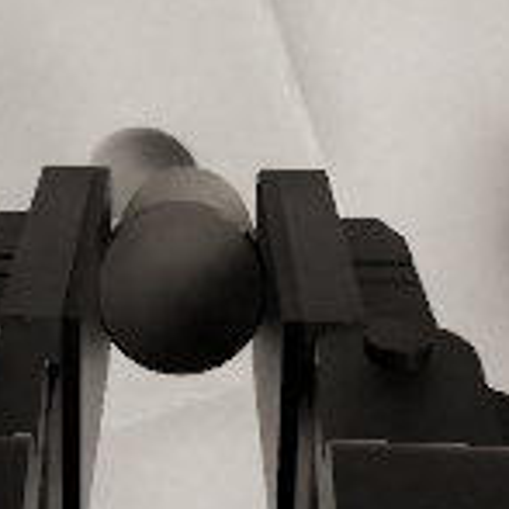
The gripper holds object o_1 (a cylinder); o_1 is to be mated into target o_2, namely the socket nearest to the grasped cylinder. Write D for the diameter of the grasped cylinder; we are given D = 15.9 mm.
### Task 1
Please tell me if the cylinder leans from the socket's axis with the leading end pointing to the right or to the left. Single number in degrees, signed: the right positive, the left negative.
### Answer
-0.3
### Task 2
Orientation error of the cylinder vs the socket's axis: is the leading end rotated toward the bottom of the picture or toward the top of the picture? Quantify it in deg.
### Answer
Down, 6.5 deg
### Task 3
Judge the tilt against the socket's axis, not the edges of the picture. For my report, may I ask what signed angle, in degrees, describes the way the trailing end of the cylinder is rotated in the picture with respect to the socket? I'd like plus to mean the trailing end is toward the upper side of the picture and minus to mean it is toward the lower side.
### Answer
+6.5°
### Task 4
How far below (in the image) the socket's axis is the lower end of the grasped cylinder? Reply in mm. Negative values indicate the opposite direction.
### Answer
0
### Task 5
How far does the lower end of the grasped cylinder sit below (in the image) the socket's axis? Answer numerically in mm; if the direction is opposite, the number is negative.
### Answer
0
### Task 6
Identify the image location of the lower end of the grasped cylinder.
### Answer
(186, 231)
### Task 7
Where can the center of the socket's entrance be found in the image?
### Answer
(139, 187)
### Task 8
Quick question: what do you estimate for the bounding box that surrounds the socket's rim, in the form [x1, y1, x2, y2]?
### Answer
[79, 128, 200, 247]
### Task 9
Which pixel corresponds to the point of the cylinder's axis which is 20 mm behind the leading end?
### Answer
(184, 251)
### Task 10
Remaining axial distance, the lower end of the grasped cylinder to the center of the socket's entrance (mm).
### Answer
Can't tell exactly from nearly end-on: probably 10 to 33 mm. A side view would help.
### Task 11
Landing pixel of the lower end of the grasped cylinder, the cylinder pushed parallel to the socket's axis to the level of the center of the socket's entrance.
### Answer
(189, 191)
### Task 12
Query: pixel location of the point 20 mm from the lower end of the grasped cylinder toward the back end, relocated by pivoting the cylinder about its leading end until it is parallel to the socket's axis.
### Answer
(183, 271)
